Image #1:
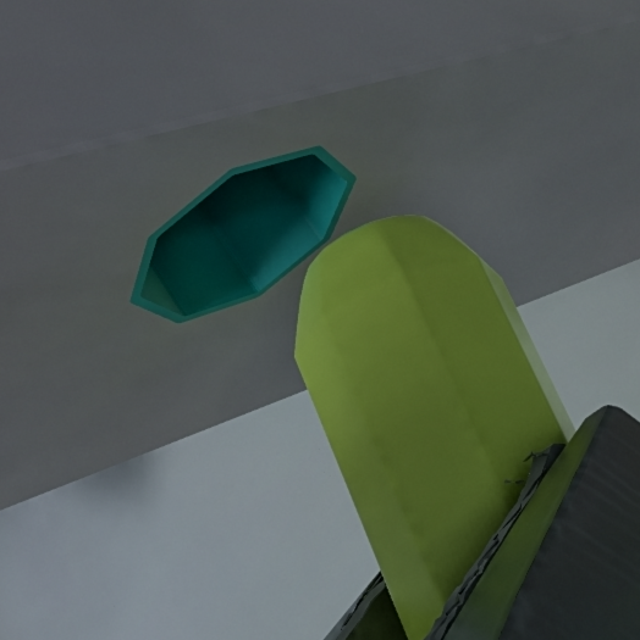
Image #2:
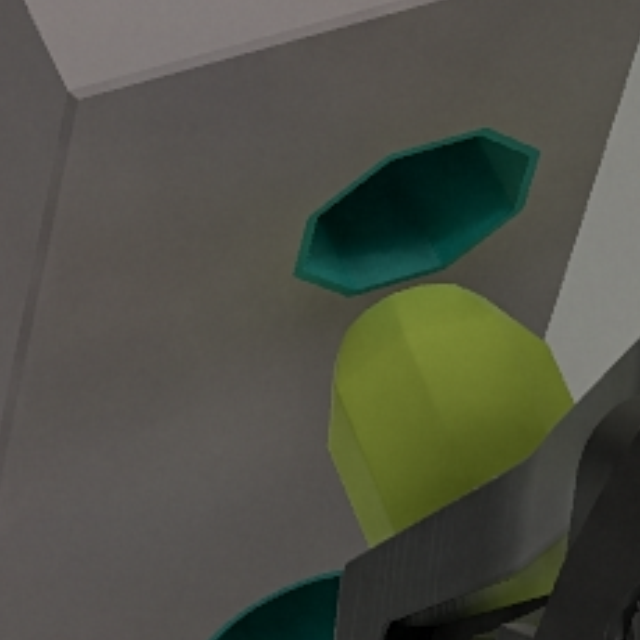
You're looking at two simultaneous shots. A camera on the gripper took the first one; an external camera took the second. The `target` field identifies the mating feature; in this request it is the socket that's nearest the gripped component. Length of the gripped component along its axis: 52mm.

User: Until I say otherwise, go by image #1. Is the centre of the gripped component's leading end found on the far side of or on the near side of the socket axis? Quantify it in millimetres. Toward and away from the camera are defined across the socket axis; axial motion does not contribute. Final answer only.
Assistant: 6.9 mm to the far side
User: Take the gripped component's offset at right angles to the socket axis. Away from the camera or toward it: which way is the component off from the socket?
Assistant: away
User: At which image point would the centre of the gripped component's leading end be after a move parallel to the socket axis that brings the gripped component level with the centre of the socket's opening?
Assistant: (342, 214)
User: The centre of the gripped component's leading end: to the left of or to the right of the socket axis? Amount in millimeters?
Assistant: 8.3 mm right
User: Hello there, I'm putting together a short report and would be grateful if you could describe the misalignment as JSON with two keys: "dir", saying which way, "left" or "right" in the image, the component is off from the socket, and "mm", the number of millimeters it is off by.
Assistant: {"dir": "right", "mm": 8.3}
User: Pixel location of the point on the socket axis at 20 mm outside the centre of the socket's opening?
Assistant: (369, 416)
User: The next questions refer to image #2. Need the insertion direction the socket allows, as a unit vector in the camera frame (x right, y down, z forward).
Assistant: [-0.41, -0.78, 0.48]
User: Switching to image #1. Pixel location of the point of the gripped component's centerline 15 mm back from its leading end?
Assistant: (435, 396)
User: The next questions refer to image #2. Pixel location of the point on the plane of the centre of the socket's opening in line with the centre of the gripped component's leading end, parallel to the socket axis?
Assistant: (387, 288)
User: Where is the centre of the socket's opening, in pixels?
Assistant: (416, 213)
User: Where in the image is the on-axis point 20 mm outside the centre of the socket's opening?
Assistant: (517, 409)
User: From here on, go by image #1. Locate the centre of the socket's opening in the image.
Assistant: (246, 238)
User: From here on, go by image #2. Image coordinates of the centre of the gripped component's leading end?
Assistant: (411, 334)
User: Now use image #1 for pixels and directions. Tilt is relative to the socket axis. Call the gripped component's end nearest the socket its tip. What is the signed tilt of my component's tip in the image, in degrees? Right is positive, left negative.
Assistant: 11°
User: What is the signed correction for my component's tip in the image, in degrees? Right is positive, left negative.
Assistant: -11°
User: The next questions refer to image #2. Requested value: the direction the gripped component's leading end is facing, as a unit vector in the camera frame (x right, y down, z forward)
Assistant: [-0.32, -0.70, 0.64]
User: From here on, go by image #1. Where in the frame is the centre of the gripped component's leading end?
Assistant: (371, 252)
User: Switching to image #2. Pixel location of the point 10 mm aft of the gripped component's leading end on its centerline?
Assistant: (450, 424)
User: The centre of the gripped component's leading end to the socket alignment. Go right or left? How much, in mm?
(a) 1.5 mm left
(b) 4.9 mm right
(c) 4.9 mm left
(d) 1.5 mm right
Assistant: b
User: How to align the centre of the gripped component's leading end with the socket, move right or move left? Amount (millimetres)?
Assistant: 4.9 mm right
